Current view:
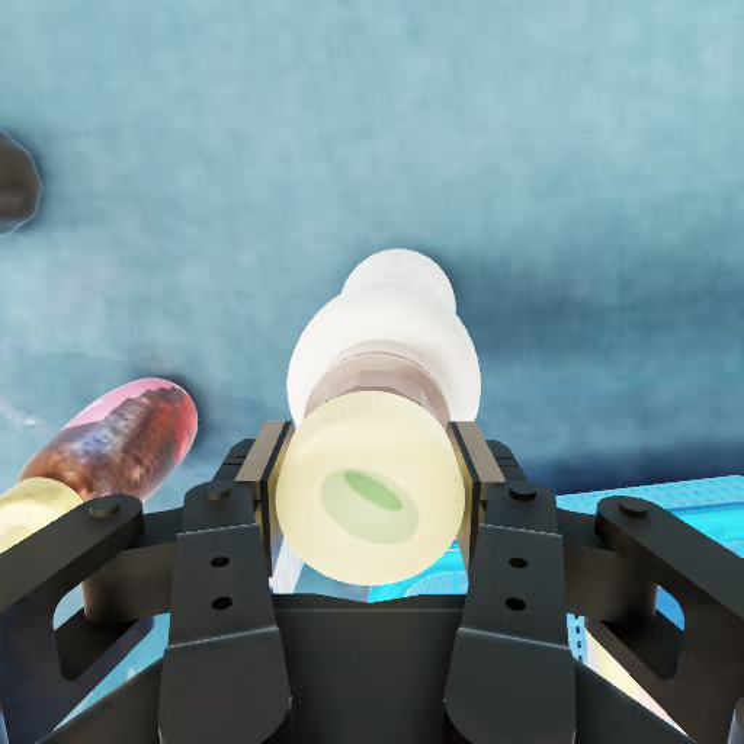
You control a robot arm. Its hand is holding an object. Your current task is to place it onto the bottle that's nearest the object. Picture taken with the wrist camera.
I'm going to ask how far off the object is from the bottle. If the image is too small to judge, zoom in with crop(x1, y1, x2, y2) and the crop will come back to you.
crop(210, 290, 500, 580)
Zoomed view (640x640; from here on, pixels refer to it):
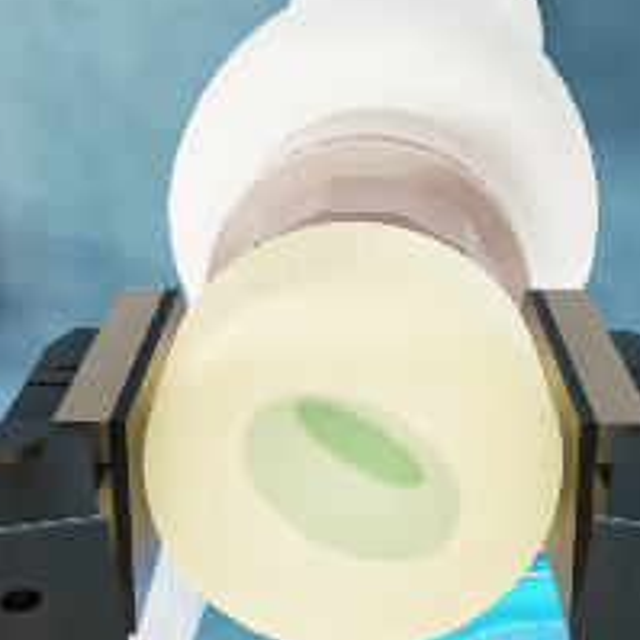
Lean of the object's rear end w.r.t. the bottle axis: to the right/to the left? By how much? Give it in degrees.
Right, 4.3 degrees
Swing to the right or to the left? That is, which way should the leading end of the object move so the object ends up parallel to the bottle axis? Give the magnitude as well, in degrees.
Right, 4.3 degrees
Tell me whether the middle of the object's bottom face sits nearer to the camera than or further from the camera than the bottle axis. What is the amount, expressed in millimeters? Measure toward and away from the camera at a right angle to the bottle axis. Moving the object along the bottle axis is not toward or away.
Nearer, 0.1 mm
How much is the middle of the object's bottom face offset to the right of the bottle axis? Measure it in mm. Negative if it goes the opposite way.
0.2
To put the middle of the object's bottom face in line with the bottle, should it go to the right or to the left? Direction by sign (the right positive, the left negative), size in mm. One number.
-0.2
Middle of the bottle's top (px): (359, 348)
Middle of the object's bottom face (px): (353, 394)
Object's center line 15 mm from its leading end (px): (352, 463)
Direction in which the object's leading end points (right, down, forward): [0.00, -0.29, 0.96]
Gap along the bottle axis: 12.6 mm
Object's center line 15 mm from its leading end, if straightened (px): (341, 461)
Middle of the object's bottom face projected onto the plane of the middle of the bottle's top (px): (361, 348)
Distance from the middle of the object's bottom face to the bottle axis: 0.2 mm
